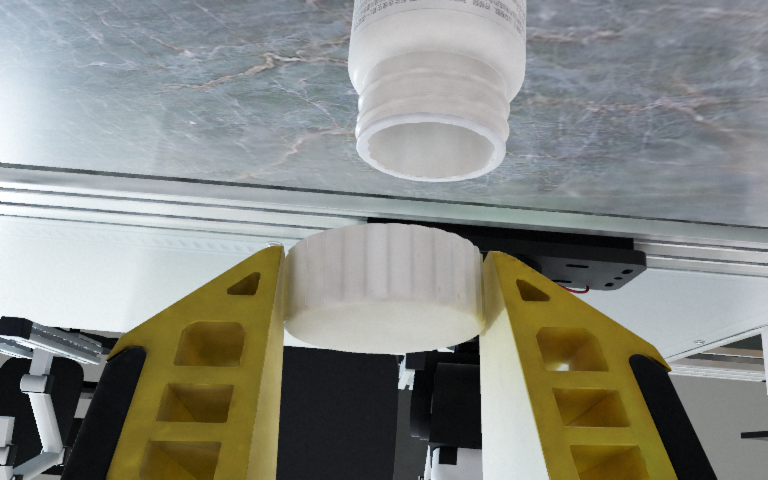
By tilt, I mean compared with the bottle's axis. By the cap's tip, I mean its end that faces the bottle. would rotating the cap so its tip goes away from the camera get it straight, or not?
no
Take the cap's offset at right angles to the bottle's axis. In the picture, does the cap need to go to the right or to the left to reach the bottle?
It needs to go to the right.
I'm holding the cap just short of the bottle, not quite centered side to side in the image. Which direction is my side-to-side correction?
Rightward.
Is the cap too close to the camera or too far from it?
Too close
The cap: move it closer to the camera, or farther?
Farther
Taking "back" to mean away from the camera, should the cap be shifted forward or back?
back
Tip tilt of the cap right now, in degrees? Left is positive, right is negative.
+5°
